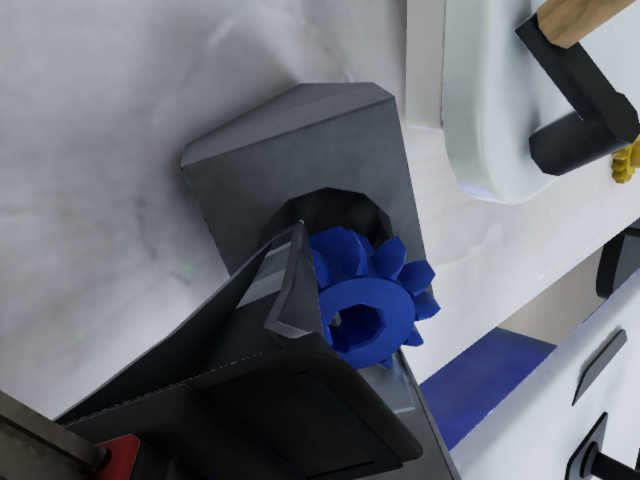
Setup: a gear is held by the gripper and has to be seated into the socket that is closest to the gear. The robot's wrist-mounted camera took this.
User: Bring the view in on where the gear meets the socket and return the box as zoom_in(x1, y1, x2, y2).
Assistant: zoom_in(200, 140, 460, 400)
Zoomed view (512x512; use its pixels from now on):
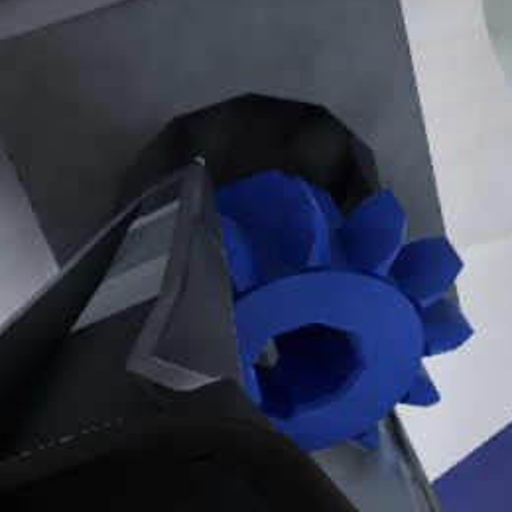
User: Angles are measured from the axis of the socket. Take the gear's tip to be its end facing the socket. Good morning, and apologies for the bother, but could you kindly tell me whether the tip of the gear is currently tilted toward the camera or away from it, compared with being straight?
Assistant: Toward
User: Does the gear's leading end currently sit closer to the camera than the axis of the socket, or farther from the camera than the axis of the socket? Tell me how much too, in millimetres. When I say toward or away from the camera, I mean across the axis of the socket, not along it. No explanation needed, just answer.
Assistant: 2.5 mm farther
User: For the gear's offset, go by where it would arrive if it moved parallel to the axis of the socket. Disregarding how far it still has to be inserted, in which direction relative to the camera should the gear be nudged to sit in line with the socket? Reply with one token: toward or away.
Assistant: toward
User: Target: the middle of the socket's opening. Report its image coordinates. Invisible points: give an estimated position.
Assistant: (249, 225)
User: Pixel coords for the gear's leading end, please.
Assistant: (259, 242)
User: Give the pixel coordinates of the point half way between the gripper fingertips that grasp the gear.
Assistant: (264, 291)
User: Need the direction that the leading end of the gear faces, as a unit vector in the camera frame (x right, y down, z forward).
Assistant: [-0.20, -0.54, 0.82]
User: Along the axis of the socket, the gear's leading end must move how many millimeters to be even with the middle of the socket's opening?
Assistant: 2.0 mm
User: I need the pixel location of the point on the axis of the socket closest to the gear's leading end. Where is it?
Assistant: (252, 231)
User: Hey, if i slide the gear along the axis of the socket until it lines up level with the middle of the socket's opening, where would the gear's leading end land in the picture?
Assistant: (257, 236)
